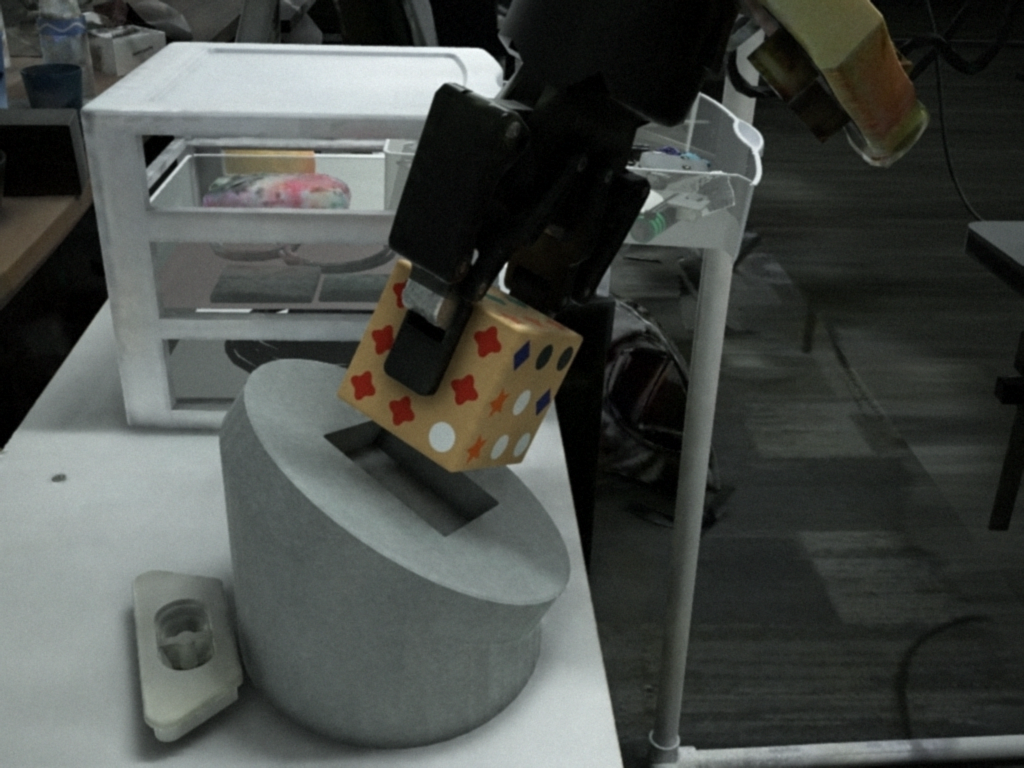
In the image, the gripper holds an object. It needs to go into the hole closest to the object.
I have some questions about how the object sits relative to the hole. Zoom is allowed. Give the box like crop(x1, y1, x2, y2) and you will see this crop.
crop(230, 210, 650, 630)
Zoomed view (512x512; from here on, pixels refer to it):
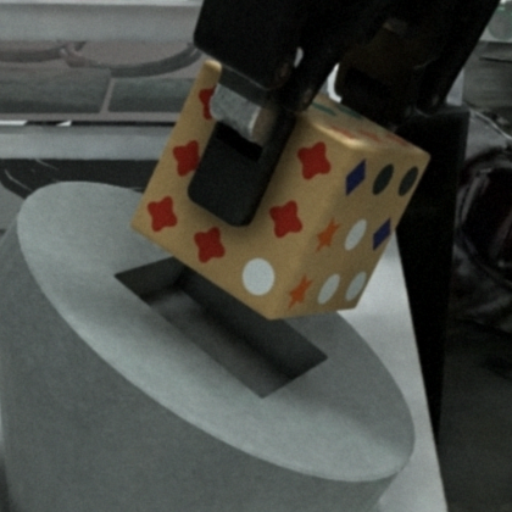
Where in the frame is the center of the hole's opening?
[226, 318]
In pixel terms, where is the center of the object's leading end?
[245, 270]
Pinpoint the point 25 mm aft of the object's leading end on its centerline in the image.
[277, 201]
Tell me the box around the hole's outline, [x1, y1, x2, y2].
[111, 249, 329, 399]
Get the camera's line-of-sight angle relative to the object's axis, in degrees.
74
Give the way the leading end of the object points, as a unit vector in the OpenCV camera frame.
[-0.43, 0.88, 0.21]
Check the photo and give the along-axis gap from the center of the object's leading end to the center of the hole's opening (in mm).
18.0
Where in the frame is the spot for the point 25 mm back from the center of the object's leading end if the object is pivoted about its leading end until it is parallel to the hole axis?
[286, 208]
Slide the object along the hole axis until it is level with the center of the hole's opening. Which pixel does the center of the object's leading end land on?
[215, 313]
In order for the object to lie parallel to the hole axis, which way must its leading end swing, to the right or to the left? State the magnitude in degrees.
8 degrees left
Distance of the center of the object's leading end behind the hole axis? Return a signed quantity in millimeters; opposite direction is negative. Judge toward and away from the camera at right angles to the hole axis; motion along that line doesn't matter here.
-1.5
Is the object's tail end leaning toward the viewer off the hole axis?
no
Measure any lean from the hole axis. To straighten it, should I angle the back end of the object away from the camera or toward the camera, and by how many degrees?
Toward the camera, 4 degrees
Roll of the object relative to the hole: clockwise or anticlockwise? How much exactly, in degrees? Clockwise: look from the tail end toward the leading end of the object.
10 degrees clockwise
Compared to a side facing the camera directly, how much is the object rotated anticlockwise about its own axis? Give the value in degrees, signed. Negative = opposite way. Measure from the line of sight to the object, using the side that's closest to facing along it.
-26
